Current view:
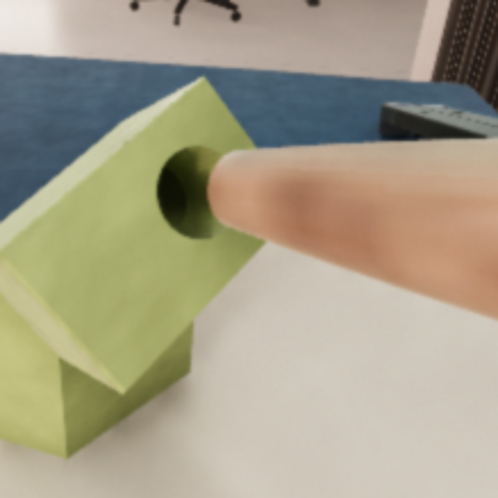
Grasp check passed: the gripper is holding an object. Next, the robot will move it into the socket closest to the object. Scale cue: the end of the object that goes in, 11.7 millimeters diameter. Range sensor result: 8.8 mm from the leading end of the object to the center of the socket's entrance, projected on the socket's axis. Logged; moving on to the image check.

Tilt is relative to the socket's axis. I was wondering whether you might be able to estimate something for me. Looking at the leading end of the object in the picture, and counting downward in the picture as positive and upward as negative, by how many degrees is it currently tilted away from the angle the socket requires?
-11.4°
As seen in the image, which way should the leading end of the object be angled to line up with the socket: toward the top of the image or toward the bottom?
bottom
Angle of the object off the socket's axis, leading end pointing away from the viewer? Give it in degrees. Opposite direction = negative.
-5.6
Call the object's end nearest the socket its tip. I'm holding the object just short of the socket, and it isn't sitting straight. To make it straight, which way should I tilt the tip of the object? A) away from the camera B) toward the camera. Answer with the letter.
A
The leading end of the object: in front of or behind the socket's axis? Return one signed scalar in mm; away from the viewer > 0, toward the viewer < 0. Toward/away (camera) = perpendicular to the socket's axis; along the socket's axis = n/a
-0.1
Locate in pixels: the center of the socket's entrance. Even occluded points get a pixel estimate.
(200, 192)
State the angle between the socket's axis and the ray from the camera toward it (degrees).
26.9°
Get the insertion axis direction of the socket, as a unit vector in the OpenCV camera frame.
[-0.45, 0.07, 0.89]
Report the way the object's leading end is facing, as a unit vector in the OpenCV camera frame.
[-0.56, -0.11, 0.82]
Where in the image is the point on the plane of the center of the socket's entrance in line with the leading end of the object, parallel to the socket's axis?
(200, 194)
